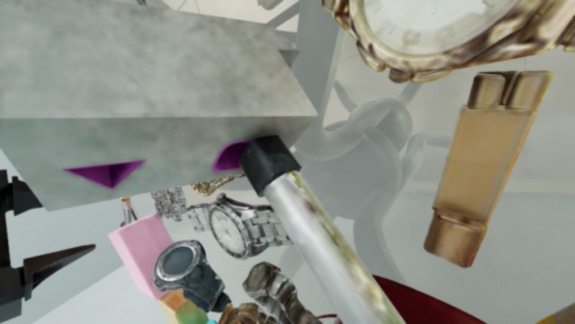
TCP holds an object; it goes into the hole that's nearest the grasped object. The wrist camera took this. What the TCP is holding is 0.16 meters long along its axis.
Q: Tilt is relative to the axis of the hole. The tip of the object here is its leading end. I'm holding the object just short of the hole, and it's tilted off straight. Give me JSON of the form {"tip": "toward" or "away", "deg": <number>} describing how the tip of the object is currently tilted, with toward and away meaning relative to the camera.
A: {"tip": "away", "deg": 2}
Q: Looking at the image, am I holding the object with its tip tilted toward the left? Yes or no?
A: Yes
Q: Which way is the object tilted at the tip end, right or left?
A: Left
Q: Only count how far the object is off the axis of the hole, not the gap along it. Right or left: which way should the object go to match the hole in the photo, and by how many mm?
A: Left, 6.4 mm
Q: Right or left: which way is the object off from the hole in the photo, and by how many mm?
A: Right, 6.4 mm
